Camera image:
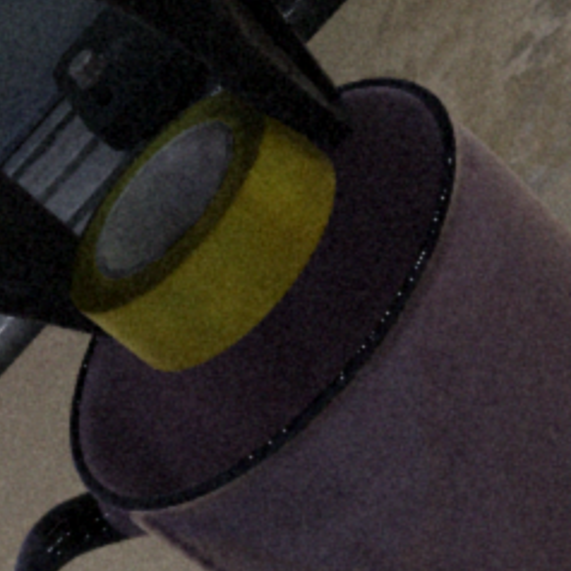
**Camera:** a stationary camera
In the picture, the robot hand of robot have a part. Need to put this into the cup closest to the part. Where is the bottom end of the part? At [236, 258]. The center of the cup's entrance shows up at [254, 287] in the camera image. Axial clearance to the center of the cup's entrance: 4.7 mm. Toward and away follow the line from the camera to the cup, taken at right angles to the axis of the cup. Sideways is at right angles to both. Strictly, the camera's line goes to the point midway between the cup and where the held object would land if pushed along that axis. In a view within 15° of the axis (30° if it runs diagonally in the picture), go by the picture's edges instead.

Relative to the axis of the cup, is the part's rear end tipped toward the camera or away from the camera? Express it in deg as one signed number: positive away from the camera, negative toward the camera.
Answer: 1.1
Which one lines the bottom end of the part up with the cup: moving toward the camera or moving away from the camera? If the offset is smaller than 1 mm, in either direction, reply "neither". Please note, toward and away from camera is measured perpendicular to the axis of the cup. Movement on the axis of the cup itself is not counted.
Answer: Toward
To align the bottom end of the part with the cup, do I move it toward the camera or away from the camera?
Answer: Toward
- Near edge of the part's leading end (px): [283, 298]
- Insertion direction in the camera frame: [0.67, 0.56, 0.48]
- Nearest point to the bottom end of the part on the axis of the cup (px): [236, 271]
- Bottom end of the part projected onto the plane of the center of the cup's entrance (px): [254, 274]
